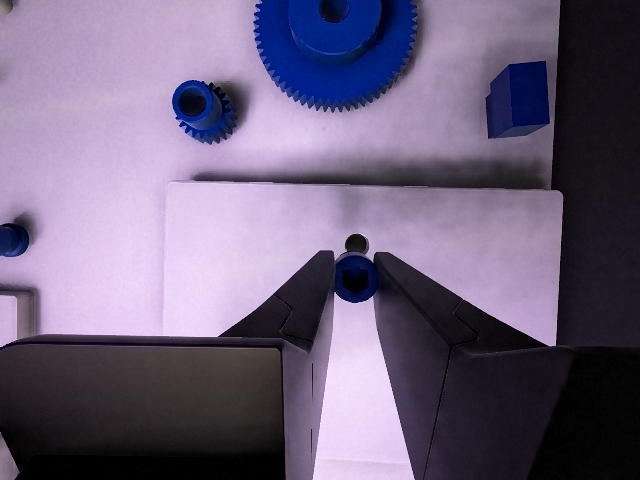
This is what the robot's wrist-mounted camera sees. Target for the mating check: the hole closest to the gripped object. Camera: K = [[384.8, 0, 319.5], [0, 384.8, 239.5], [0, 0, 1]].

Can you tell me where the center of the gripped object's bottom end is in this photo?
[349, 263]
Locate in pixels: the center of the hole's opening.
[357, 245]
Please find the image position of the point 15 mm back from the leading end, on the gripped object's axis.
[351, 270]
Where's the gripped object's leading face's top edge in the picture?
[349, 251]
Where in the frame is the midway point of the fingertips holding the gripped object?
[348, 268]
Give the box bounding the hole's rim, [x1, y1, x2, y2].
[345, 233, 369, 257]
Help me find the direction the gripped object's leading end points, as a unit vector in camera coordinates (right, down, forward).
[0.02, -0.09, 1.00]
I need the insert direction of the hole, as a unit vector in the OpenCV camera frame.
[0.05, -0.03, 1.00]
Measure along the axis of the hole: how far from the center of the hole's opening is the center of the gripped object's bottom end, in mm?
Unclear when looking along the axis: about 11 to 27 mm. A look from the side would help.
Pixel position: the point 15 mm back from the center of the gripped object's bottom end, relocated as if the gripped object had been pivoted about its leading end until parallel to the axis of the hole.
[350, 268]
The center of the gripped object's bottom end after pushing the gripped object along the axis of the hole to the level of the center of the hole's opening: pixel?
[348, 259]
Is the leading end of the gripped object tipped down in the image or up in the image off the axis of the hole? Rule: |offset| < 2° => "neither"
Up
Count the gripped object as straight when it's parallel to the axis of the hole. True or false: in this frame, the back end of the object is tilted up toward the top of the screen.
False
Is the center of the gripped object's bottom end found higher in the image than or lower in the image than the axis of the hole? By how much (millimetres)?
5.4 mm lower
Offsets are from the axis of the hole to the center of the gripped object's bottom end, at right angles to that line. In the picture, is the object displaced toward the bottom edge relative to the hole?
Yes
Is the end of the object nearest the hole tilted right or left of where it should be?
left
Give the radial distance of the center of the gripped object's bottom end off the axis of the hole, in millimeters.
6.4
